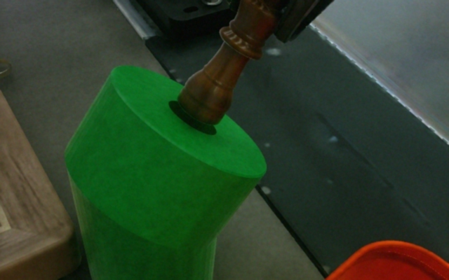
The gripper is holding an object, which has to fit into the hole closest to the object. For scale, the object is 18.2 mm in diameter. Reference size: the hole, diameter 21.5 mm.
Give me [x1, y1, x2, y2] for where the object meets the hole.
[90, 0, 330, 240]
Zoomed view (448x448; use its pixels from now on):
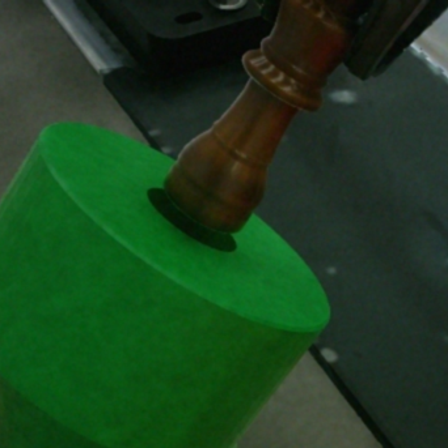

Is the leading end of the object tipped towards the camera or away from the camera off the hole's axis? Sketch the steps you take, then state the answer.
Leading end at (202, 205)
30 mm back along its center line: (284, 79)
If it were straight, that would be at (288, 78)
The difference has a component of 2.2 px towards the camera
At about 0.66 px/mm, that's 2.2 / 0.66 = 3.3 mm
Its back end leans asin(3.3 / 30) = 6° that way, so its leading end points away from the camera
So: away

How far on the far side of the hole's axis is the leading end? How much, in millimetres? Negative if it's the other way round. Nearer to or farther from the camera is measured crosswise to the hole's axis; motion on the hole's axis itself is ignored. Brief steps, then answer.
Leading end at (202, 205), hole at (192, 219)
Gap along the axis ≈ 5.1 mm
Pushed straight in, it lands at (188, 226)
Its miss has a component of 7.9 px towards the camera
Scale that way ≈ 1.45 px/mm
Offset = 7.9 / 1.45 = 5.4 mm
So: -5.4

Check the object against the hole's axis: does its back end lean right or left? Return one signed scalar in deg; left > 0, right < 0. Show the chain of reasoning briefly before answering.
Leading end at (202, 205)
30 mm back along its center line: (284, 79)
If it were straight, that would be at (288, 78)
The difference has a component of 2.8 px left
At about 5.4 px/mm, that's 2.8 / 5.4 = 0.5 mm
Its back end leans asin(0.5 / 30) = 1° that way, so its leading end points right
So: 1
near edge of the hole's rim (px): (183, 232)
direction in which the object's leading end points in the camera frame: [-0.52, 0.76, 0.39]
